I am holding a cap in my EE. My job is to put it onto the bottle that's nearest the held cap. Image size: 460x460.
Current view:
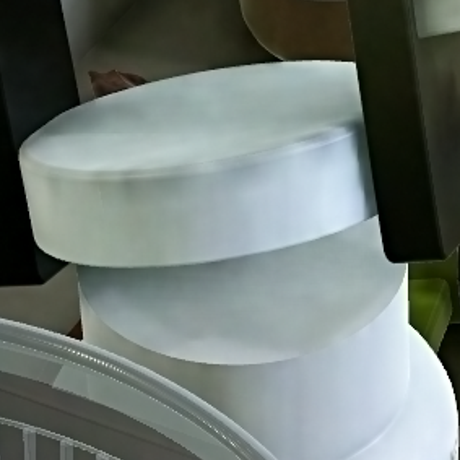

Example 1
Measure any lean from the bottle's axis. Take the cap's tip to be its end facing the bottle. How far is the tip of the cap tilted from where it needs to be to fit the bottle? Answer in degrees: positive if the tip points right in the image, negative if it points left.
+7°
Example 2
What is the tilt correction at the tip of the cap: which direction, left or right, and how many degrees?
Left, 7°
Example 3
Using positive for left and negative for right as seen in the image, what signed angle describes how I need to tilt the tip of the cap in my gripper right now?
7°
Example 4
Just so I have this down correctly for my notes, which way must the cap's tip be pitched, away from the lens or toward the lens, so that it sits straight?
Away
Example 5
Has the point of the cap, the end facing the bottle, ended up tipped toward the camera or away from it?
Toward the camera
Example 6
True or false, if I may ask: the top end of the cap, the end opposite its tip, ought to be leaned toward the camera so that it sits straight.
True
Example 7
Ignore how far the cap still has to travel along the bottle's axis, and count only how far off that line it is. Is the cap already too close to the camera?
Yes
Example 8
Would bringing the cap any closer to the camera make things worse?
Yes
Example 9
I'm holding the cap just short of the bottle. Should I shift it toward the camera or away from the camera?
I should shift it away from the camera.
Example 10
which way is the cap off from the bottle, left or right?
left
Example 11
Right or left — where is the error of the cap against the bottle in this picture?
Left
